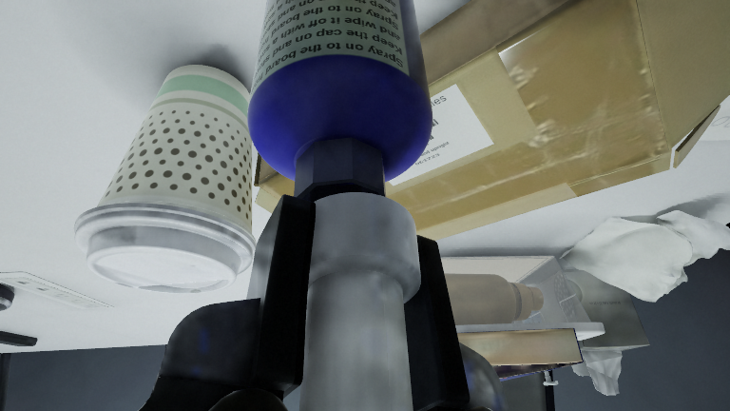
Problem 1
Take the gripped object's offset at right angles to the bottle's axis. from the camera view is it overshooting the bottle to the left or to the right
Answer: to the right
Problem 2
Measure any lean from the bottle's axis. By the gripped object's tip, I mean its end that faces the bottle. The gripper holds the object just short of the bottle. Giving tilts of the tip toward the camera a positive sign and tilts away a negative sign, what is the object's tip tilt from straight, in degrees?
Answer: -12°
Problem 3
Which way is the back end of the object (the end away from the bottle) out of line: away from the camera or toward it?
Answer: Toward it
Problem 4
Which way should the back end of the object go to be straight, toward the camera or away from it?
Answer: Away from the camera, by 12°.
